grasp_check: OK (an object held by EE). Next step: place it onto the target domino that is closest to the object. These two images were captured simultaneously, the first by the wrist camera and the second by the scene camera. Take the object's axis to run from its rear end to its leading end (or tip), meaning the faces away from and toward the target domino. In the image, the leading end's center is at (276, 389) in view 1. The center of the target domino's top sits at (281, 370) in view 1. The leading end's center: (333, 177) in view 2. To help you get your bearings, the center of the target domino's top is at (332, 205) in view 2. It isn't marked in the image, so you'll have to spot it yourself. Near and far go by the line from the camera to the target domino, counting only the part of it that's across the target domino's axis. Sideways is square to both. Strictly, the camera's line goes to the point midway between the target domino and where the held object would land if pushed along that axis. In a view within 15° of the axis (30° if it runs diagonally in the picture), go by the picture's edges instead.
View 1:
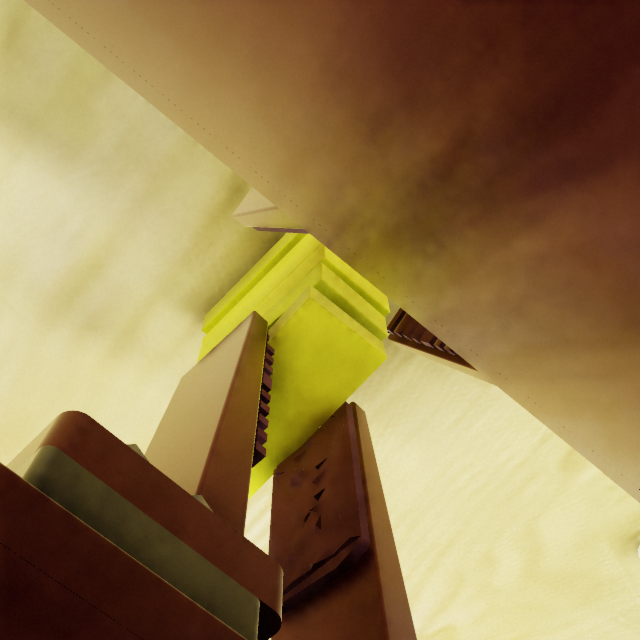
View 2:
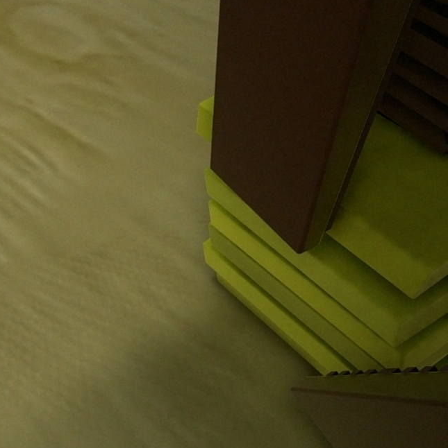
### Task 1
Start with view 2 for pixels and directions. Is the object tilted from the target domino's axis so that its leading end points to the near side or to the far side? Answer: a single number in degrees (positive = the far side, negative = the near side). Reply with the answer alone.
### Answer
1

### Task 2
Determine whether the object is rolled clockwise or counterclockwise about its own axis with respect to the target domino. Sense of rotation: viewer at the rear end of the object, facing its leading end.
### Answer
Counterclockwise

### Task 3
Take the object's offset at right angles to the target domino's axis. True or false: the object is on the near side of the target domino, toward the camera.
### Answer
False

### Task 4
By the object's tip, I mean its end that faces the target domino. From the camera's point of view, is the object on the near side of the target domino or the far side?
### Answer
The far side.
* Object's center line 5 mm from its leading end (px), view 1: (276, 401)
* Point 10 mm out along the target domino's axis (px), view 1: (279, 400)
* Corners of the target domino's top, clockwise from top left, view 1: (180, 402), (321, 277), (390, 336), (248, 449)
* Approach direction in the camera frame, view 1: [-0.01, -0.55, 0.84]
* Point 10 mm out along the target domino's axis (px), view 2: (334, 165)
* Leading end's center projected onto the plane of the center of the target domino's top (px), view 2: (331, 202)
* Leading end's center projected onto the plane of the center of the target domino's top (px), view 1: (278, 371)
